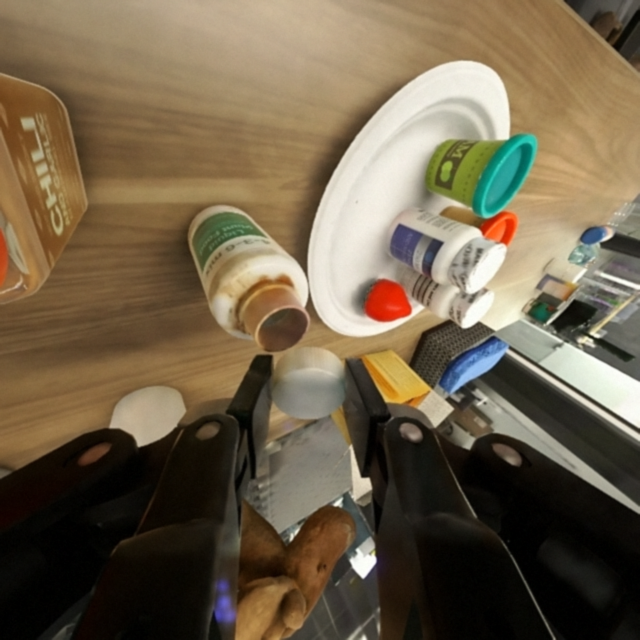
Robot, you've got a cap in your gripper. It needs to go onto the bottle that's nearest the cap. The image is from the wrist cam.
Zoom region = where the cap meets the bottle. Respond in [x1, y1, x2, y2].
[200, 260, 360, 420]
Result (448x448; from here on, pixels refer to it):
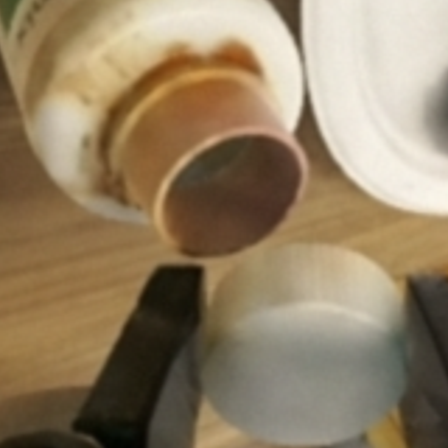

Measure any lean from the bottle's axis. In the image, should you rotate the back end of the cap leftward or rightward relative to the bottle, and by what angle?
Rightward, 23°

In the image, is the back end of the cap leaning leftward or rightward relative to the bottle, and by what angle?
Leftward, 23°

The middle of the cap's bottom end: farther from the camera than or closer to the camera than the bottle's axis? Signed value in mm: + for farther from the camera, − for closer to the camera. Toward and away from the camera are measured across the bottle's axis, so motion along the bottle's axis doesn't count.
15.9

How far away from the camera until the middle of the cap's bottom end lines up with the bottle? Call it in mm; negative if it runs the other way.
-15.9

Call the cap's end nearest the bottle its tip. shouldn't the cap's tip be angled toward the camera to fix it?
yes

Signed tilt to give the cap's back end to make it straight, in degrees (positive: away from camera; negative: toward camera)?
+18°
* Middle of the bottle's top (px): (235, 197)
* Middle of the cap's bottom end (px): (305, 316)
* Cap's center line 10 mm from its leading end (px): (305, 373)
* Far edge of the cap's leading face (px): (333, 377)
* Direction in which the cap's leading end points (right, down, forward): [-0.04, -0.54, 0.84]
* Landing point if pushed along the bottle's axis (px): (270, 261)
